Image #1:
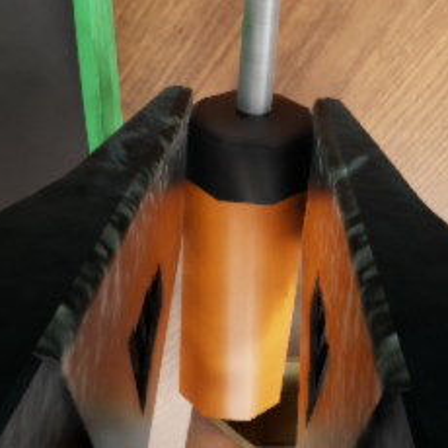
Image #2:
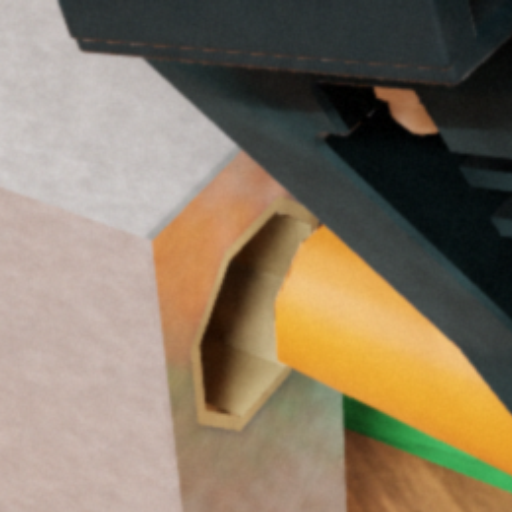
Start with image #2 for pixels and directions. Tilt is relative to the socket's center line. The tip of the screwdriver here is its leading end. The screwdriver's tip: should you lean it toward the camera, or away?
toward
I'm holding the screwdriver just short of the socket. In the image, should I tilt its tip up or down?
Down
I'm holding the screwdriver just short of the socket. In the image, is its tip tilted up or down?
Up
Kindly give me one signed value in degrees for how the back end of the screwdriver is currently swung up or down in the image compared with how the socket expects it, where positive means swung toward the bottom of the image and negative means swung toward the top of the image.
+5°
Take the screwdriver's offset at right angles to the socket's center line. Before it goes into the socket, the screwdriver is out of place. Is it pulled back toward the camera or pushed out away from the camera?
Pushed out
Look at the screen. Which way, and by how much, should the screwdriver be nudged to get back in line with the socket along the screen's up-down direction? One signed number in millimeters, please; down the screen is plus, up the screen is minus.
+5.3 mm
